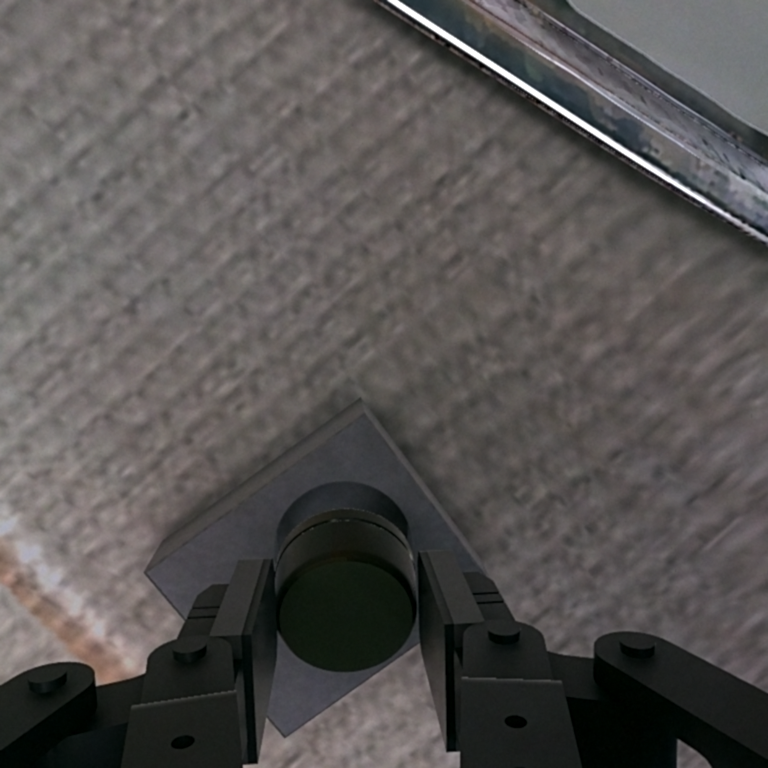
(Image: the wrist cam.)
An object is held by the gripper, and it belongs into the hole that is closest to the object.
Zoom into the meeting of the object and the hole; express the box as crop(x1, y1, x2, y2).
crop(170, 380, 460, 670)
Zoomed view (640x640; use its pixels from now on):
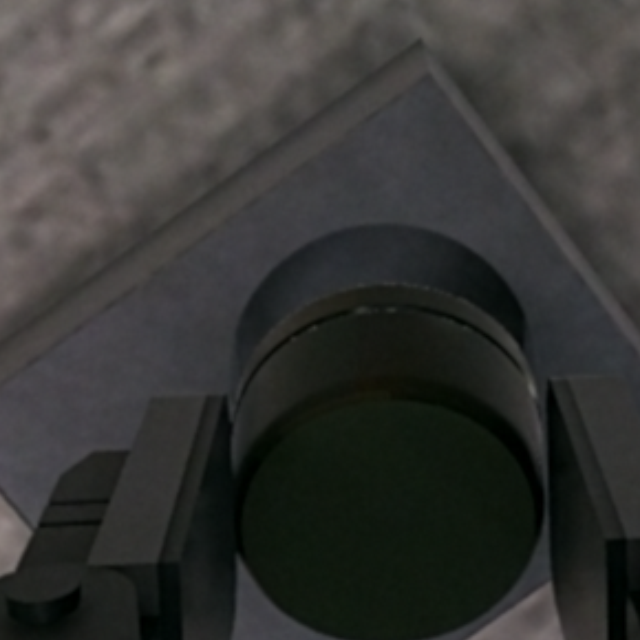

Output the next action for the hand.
Tilt the object's rear end 11° nearer to the camera, pivoting on its leading end. Move the object 3.2 mm further from the camera. Then slide it straight in.

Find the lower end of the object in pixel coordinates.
(387, 414)

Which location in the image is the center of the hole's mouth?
(382, 371)

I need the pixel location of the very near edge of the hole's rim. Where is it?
(374, 223)

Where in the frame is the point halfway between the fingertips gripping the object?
(392, 513)

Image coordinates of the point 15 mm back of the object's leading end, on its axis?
(388, 503)

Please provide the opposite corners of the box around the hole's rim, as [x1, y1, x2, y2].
[229, 224, 534, 513]

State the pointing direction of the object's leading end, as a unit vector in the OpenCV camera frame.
[-0.06, -0.34, 0.94]

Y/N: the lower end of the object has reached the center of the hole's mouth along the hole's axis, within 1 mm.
no

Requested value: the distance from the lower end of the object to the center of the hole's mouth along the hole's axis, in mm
20.1 mm

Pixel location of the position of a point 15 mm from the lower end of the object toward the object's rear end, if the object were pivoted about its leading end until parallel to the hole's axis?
(390, 477)

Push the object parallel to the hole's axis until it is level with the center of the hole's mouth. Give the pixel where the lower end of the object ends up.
(382, 344)
